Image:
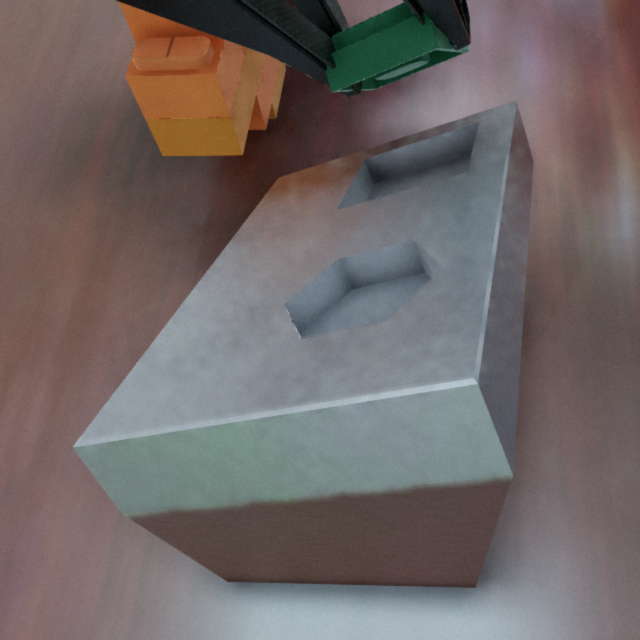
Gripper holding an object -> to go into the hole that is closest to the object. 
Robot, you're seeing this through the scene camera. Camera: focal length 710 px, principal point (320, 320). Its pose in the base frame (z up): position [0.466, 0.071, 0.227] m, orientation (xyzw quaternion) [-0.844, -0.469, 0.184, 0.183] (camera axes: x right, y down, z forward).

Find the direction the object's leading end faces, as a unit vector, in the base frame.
[0.75, -0.17, -0.64]

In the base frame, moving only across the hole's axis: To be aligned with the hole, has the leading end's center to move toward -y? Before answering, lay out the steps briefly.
Move to the right ≈ -6.7 mm, along [0.31, 0.93, 0.21]
Move away from the viewer ≈ -15.8 mm, along [-0.76, 0.38, -0.52]
y: -6.7 × 0.93 + -15.8 × 0.38 = -12.2 mm
Answer: Yes

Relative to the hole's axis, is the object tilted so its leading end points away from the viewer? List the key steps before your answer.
If it were straight, the object would be seen about 79° from end-on
It's seen about 97° from end-on
Its tail end leans 97 - 79 = 18° away from the viewer, so its leading end points toward the viewer
Answer: No

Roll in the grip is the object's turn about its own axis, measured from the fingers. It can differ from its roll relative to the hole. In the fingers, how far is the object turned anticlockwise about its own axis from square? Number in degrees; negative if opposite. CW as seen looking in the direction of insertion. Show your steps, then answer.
Across its leading end, its midline runs from (353, 91) to (455, 49)
Square in the fingers, that would run from (353, 91) to (455, 49)
So it's rolled about 0°
Answer: 0

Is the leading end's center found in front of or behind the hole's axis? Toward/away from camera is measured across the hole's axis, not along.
Behind

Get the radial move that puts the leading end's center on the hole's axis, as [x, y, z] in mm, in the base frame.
[10.0, -12.1, 6.8]

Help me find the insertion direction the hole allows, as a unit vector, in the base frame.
[0.56, 0.00, -0.83]

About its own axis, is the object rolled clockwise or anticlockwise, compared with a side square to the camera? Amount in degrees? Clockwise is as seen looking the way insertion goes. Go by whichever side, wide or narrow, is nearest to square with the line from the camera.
Clockwise, 18°

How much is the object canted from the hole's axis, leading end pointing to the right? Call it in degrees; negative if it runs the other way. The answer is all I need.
-3

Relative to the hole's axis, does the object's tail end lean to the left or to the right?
Right

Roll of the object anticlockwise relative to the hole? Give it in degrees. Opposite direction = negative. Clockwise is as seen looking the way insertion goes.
-4

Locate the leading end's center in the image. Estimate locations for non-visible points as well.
(402, 71)

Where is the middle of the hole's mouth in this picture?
(410, 164)

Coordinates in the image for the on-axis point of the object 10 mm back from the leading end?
(391, 35)

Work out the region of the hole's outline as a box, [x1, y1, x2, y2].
[336, 122, 479, 210]

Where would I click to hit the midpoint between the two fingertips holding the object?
(402, 51)

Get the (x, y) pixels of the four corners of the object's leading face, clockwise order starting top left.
(331, 92), (438, 47), (469, 51), (373, 90)

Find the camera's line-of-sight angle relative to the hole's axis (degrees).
72°

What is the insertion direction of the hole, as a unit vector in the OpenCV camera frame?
[0.39, 0.81, 0.44]

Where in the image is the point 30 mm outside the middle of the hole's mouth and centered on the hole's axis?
(370, 58)

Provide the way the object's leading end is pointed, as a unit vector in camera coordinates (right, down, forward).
[0.32, 0.93, 0.17]

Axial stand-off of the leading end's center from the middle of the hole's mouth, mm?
20.9 mm

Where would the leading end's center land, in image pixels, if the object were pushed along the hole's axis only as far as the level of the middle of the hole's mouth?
(426, 139)
